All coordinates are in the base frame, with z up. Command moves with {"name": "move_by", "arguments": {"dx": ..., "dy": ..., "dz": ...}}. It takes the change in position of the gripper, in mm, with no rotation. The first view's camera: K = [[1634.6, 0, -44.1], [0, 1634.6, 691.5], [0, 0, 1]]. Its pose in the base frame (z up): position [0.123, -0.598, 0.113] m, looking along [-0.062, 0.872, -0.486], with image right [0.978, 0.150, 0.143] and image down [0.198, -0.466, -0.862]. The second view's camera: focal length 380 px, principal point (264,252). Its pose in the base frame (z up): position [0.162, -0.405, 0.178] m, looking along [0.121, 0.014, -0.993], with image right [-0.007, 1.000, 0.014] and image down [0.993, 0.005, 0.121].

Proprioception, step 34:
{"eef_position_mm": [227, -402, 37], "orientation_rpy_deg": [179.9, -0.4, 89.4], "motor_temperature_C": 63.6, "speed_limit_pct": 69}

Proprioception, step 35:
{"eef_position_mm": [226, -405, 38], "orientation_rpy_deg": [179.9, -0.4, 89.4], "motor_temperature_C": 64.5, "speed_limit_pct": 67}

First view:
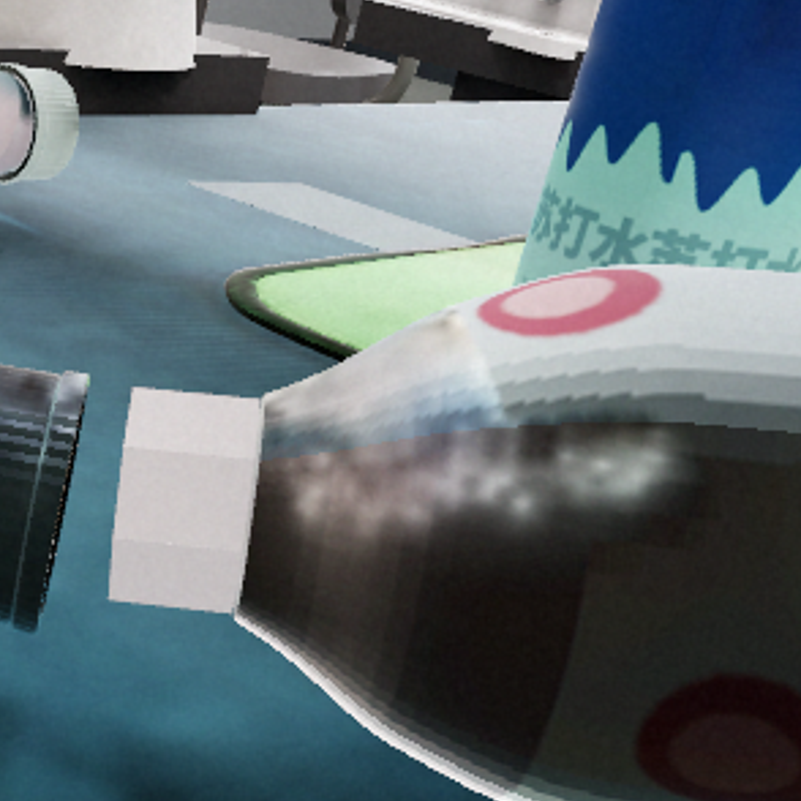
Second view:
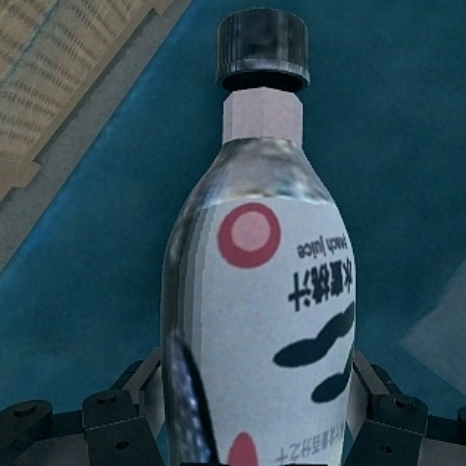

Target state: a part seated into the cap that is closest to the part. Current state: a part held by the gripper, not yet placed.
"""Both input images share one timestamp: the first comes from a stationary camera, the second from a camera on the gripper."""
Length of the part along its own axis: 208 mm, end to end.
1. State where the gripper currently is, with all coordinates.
[226, -405, 38]

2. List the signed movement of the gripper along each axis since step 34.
[-1, -3, 1]

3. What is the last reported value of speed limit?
67%
